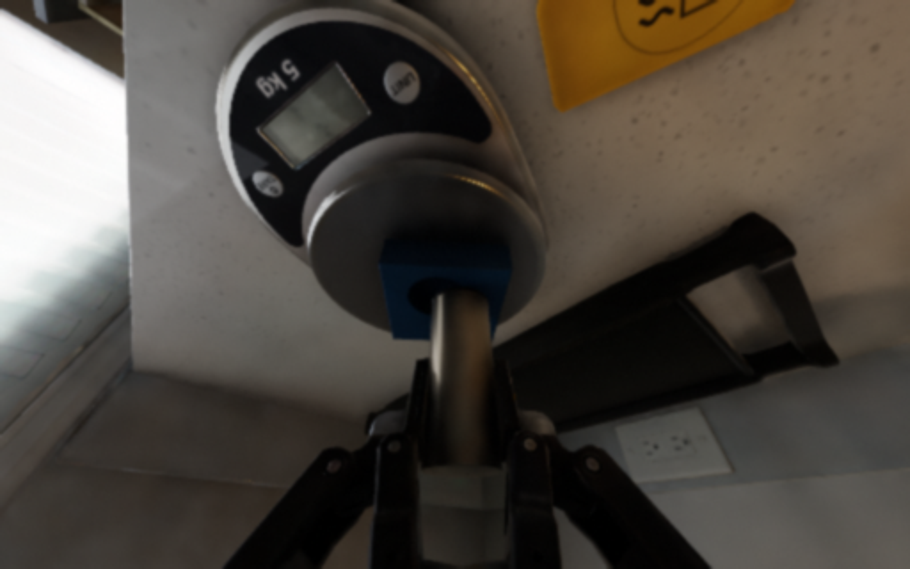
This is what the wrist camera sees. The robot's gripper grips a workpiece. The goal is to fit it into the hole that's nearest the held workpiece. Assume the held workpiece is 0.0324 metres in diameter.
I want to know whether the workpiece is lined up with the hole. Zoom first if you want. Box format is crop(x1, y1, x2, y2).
crop(340, 250, 640, 550)
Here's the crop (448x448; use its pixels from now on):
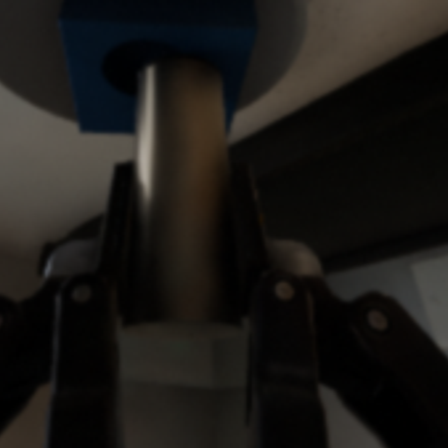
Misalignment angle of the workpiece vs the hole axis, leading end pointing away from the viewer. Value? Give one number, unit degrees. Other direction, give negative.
-2
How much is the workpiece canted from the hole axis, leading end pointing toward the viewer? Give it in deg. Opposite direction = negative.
+2
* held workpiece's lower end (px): (179, 80)
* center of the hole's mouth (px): (147, 71)
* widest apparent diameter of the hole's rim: 91 px
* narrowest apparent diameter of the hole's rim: 59 px
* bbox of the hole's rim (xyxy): [101, 39, 192, 98]
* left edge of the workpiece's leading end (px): (137, 79)
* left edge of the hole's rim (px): (101, 69)
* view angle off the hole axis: 50°
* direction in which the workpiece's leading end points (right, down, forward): [0.00, -0.76, 0.65]
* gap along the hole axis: 0.2 cm
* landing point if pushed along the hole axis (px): (179, 77)
